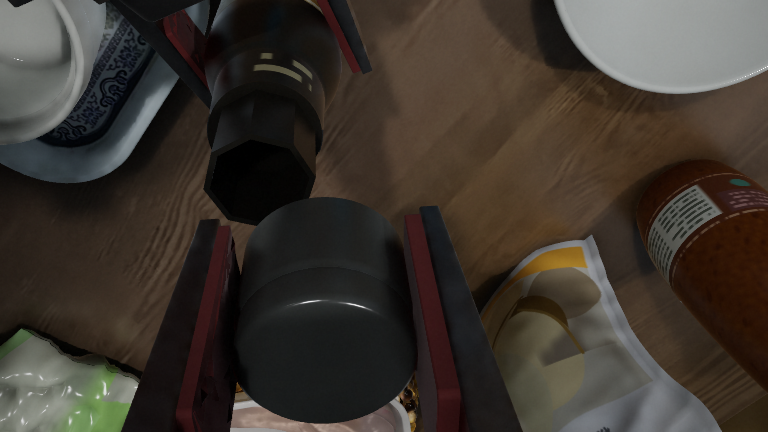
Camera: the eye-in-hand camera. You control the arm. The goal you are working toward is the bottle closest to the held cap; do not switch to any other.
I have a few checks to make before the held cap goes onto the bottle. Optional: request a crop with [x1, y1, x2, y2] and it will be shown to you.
[150, 50, 500, 400]
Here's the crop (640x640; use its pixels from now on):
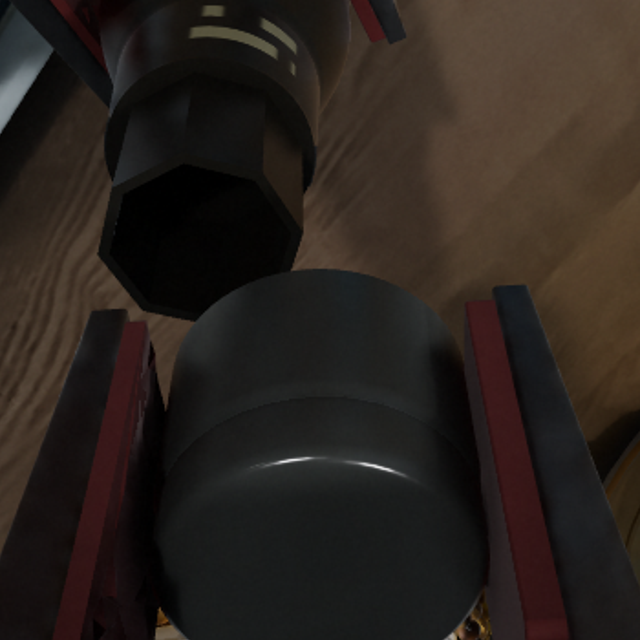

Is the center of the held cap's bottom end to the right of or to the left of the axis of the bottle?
Right

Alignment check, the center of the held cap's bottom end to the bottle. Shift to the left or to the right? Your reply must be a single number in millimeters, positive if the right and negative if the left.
-14.5
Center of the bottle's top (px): (200, 244)
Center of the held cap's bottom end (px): (320, 391)
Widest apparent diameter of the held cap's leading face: 294 px
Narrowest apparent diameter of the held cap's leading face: 228 px
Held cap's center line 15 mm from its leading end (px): (321, 489)
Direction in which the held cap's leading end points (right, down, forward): [-0.08, -0.57, 0.82]
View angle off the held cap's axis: 39°
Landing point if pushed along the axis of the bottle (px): (316, 242)
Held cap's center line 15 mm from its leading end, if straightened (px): (323, 489)
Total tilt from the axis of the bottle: 1°
